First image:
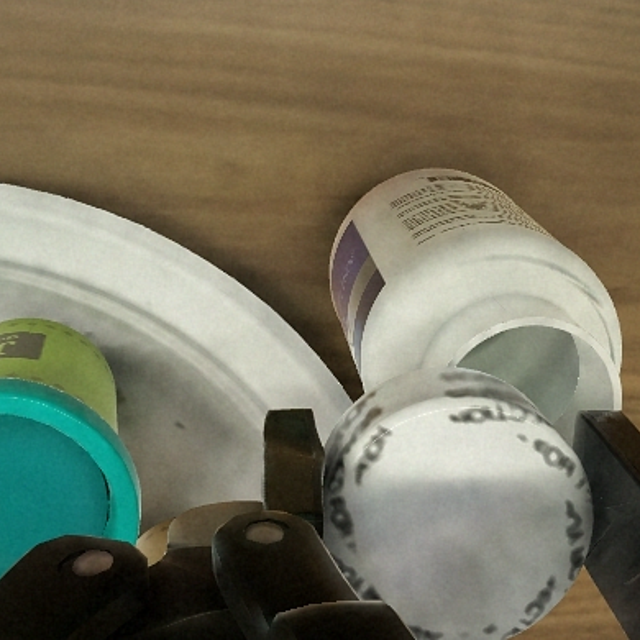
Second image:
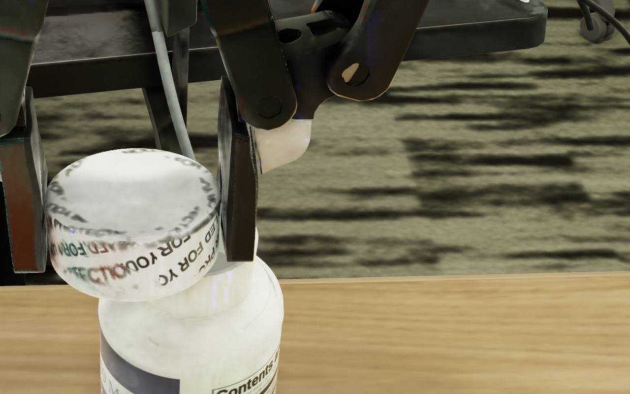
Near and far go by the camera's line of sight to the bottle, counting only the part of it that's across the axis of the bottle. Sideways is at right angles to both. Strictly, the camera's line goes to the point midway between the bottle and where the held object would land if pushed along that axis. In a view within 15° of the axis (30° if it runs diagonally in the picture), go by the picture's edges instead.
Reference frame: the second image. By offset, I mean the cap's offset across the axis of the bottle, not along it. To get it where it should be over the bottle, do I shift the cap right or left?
right

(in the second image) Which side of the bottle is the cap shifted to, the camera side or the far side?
The camera side, 11.1 mm.

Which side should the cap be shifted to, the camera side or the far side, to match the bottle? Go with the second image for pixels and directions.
The far side, 11.1 mm.

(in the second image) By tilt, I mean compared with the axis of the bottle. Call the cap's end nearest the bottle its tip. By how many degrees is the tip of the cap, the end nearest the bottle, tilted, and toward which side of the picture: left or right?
2° to the right

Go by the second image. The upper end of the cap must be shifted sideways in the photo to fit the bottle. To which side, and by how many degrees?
Right, 2°

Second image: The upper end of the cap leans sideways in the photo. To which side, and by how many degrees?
Left, 2°

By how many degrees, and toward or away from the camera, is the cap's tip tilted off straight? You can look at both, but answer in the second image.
5 degrees, toward the camera.

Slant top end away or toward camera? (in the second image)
toward
